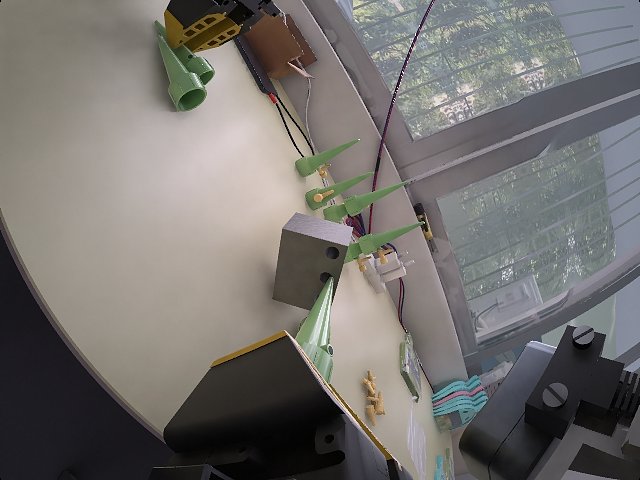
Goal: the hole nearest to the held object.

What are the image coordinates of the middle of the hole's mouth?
(326, 278)
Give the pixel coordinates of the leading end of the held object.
(331, 278)
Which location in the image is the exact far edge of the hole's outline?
(324, 283)
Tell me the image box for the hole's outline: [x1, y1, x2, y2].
[319, 272, 332, 283]
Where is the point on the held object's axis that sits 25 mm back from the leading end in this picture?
(325, 297)
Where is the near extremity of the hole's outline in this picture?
(327, 272)
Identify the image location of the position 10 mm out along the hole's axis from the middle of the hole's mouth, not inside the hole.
(323, 285)
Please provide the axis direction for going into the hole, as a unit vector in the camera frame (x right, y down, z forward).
[0.20, -0.40, 0.89]
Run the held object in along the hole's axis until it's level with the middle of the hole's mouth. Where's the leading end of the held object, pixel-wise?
(331, 277)
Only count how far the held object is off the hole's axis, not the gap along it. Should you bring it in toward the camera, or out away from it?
Out away from it
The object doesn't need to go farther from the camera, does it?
Yes, it does.
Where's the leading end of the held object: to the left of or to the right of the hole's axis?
right
